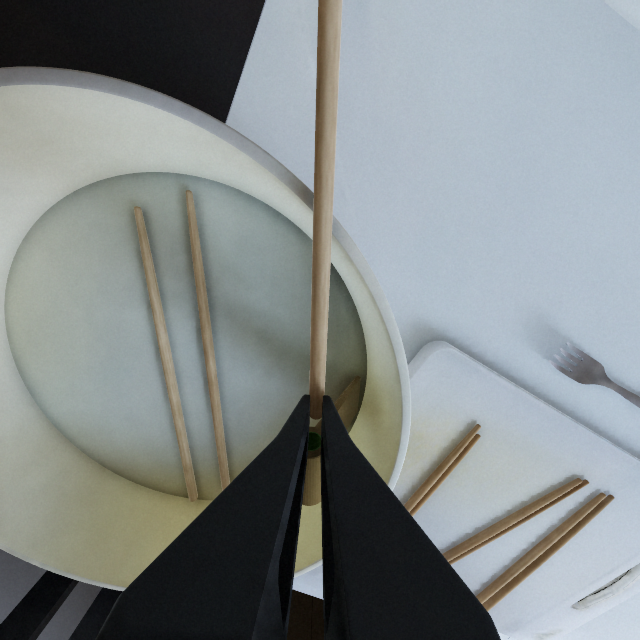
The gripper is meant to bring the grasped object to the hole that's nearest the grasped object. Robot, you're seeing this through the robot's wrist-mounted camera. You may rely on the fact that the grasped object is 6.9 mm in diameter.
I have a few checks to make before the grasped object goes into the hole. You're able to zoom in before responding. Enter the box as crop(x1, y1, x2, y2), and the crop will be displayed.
crop(270, 370, 370, 470)
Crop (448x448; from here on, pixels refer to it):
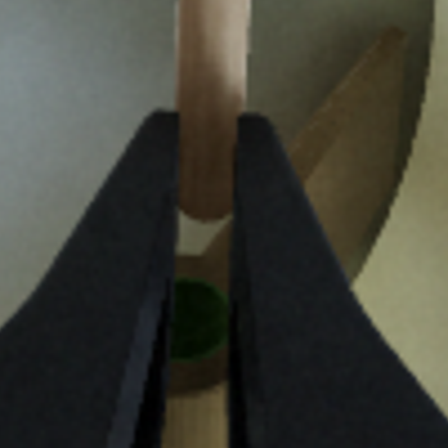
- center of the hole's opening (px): x=181, y=317
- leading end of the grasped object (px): x=206, y=202
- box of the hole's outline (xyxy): [132, 280, 229, 358]
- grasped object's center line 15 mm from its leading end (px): x=210, y=77
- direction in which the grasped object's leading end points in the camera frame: [-0.03, 0.95, 0.30]
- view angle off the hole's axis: 45°
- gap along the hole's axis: 15.1 mm
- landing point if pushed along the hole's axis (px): x=202, y=318
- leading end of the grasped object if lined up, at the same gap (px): x=183, y=201
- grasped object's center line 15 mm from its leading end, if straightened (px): x=209, y=77

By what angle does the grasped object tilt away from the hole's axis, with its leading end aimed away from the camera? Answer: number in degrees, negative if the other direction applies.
0

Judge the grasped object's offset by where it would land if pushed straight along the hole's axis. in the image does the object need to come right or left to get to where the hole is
left

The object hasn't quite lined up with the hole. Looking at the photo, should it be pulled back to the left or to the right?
It should be pulled back to the left.
